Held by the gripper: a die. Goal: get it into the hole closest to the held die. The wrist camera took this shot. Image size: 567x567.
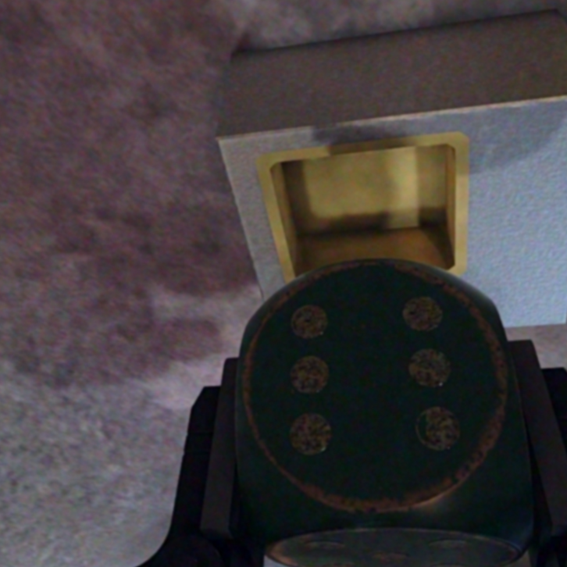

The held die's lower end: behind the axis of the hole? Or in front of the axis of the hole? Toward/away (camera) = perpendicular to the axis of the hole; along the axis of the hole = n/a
in front

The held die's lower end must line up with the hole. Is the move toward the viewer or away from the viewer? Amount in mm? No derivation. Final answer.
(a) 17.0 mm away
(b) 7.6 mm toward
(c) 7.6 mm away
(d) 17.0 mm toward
a

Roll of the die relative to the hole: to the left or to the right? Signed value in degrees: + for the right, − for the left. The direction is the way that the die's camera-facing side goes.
-1

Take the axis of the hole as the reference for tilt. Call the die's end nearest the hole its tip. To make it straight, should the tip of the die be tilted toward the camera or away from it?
The tip should be tilted 10° away from the camera.

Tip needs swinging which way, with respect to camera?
Away from the camera.

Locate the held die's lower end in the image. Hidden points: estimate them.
(371, 312)

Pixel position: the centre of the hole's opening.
(367, 219)

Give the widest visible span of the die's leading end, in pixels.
217

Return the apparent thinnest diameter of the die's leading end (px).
104

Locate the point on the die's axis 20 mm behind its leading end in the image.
(377, 398)

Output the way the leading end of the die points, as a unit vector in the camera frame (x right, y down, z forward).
[0.03, -0.78, 0.62]

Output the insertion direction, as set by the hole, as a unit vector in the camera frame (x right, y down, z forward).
[0.06, -0.66, 0.75]

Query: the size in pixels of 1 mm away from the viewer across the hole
2.4

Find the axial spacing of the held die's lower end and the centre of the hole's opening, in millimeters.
48.2

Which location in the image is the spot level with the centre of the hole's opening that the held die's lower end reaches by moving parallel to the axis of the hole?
(360, 176)

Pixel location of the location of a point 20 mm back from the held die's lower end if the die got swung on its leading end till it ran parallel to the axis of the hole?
(377, 390)
